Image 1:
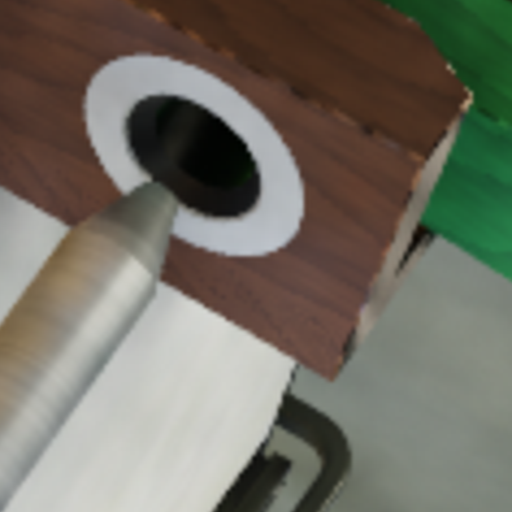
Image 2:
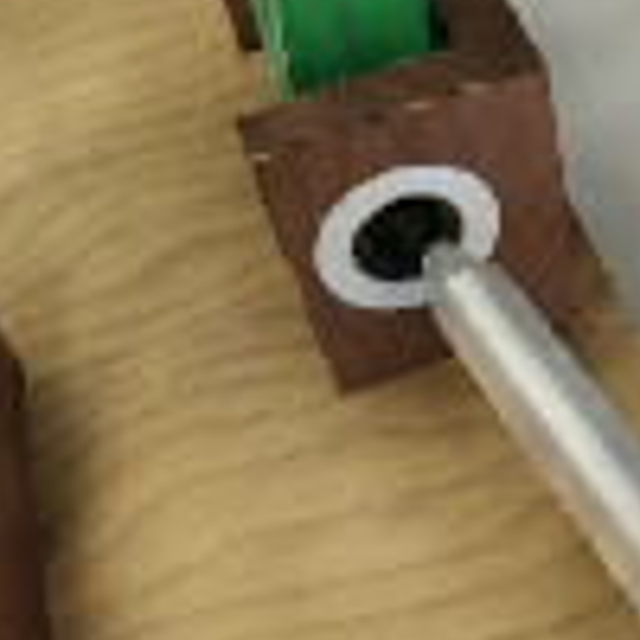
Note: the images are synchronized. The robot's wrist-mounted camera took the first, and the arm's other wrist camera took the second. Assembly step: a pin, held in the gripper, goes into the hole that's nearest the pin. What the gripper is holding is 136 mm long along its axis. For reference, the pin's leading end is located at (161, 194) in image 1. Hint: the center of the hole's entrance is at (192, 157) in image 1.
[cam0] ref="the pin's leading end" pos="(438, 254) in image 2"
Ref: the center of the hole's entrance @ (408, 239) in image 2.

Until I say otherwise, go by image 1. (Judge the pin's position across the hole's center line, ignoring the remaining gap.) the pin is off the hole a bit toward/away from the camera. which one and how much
away, 2.7 mm
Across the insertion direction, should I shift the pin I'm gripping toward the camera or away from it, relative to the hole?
I should shift it toward the camera.
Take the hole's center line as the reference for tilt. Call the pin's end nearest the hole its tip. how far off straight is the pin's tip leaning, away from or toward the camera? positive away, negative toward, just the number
-9°
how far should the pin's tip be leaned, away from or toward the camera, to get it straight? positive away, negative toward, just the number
+9°
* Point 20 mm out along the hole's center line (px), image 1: (55, 322)
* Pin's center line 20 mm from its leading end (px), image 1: (27, 380)
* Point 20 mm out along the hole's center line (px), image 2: (461, 371)
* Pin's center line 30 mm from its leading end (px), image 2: (577, 441)
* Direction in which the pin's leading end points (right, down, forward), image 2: [-0.50, -0.64, 0.58]
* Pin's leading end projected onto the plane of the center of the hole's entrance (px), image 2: (431, 236)
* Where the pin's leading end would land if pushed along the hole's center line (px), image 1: (180, 171)
